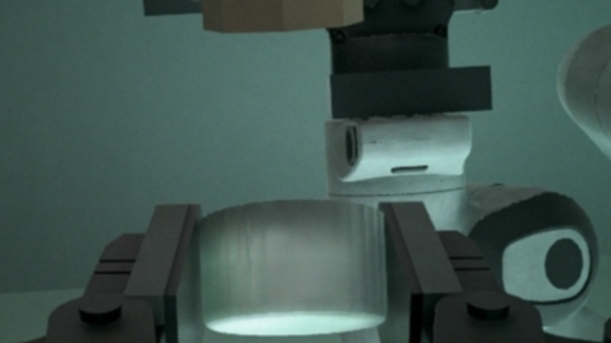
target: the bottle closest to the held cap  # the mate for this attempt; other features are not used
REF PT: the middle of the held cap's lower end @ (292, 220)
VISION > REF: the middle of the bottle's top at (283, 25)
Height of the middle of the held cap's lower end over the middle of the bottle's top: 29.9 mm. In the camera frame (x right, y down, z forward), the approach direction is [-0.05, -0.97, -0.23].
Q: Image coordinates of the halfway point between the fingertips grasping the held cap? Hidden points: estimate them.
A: (290, 275)
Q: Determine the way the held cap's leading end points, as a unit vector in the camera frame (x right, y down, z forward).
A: [-0.03, -0.97, 0.25]
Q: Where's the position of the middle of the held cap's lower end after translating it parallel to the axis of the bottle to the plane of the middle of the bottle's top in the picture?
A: (282, 25)
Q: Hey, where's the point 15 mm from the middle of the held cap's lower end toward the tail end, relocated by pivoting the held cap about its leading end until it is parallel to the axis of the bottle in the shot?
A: (296, 311)
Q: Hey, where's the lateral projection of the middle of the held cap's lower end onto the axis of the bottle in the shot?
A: (293, 220)
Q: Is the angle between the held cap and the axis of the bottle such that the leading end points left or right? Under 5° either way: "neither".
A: neither
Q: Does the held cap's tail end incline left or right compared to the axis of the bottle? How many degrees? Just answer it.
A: Left, 1°
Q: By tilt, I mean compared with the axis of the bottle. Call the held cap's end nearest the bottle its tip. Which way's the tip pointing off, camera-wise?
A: Away from the camera.
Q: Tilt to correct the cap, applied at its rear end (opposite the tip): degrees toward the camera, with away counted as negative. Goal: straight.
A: -28°
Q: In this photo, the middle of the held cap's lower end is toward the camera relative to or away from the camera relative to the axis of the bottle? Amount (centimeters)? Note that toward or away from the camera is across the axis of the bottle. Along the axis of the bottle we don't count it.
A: Unclear from this view: somewhere between 0.7 cm toward and 0.4 cm away. A closer look or another angle would help.
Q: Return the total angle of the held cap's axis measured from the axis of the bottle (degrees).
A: 28°
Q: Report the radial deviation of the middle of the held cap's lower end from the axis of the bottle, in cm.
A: 0.0 cm
